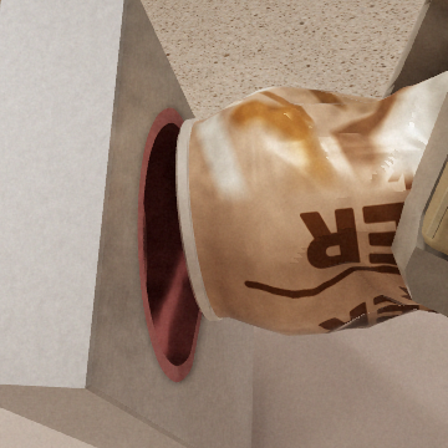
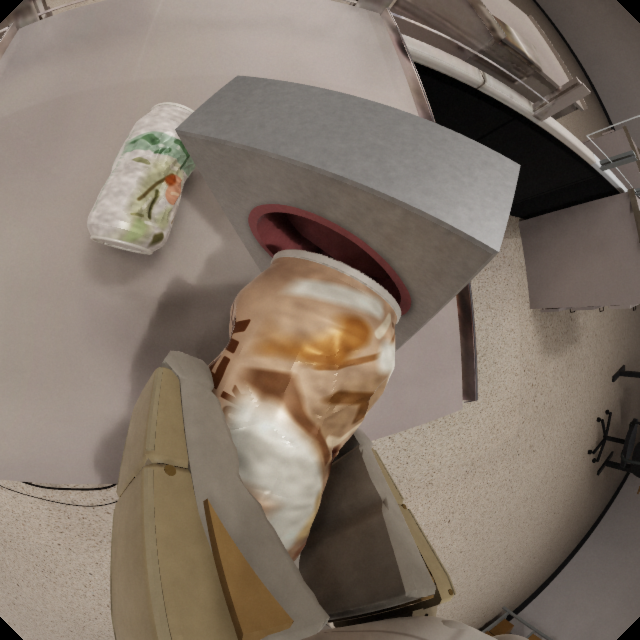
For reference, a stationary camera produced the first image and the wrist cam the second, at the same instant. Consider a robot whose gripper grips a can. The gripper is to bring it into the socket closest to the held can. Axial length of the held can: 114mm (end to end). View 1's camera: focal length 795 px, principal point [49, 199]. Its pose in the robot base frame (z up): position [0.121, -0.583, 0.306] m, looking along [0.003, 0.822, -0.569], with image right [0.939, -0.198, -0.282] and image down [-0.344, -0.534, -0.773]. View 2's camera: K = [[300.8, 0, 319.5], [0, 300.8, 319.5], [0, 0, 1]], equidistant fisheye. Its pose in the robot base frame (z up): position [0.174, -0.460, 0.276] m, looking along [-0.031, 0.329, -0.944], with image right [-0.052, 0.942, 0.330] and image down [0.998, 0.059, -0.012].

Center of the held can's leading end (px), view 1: [199, 219]
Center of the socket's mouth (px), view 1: [177, 242]
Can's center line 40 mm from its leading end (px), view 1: [355, 202]
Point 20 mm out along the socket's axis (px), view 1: [253, 241]
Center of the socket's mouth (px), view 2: [325, 267]
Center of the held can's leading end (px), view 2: [336, 288]
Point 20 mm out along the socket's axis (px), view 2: [299, 310]
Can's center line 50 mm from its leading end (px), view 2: [279, 405]
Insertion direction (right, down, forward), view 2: [0.50, -0.85, 0.19]
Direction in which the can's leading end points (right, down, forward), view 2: [0.42, -0.88, 0.19]
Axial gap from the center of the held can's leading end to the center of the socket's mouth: 5 mm
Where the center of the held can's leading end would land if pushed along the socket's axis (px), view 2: [342, 278]
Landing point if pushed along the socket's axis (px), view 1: [181, 220]
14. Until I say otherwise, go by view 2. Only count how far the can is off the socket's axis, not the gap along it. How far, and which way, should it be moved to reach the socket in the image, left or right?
8 mm left
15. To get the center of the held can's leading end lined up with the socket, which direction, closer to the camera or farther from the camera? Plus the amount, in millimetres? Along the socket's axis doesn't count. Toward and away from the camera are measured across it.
Closer, 1 mm
